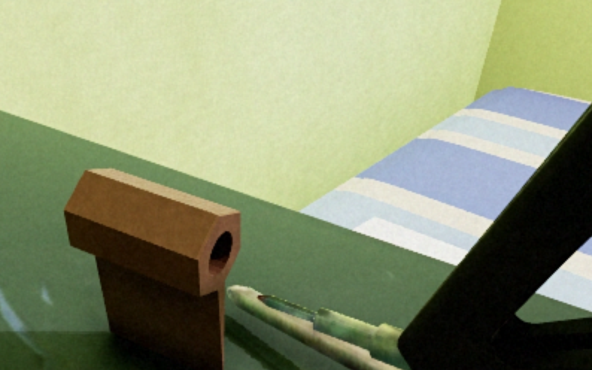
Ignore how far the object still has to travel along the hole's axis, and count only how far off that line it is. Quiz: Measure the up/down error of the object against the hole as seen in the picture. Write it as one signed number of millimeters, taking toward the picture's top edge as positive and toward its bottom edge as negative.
-5 mm

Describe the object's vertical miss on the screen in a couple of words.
Too far down

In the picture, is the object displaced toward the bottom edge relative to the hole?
Yes

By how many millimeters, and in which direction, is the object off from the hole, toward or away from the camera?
1 mm away from the camera

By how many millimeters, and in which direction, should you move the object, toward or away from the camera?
1 mm toward the camera

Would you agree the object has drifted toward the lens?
No
